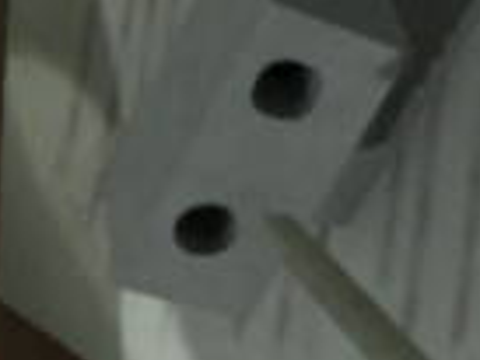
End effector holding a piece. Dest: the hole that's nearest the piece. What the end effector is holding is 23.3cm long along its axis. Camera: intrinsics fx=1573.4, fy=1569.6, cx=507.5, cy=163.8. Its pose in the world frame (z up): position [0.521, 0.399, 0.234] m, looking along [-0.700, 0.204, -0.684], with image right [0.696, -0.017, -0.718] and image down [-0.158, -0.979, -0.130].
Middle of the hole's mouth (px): (287, 90)
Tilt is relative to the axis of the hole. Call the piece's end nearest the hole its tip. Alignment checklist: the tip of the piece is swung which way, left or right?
left
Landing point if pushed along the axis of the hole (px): (243, 120)
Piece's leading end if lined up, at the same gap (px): (313, 182)
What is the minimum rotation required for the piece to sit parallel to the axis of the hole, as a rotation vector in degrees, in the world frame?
[-4, -9, -15]
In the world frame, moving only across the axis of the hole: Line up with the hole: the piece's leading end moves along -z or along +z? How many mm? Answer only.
-z, 4 mm
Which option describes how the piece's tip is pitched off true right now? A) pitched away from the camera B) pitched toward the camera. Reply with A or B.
A
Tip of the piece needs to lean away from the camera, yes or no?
No
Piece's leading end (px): (265, 215)
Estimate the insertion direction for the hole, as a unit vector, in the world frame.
[-0.63, 0.73, -0.27]
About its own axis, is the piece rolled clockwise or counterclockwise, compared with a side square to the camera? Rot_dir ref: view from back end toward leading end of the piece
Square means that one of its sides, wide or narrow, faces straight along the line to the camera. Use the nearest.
Clockwise
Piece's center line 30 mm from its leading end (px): (353, 310)
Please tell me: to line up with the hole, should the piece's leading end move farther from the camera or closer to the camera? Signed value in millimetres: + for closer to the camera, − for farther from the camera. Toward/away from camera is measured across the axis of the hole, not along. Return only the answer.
4
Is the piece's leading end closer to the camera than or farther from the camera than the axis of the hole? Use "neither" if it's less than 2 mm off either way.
Farther
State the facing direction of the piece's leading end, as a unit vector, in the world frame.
[-0.83, 0.55, -0.11]
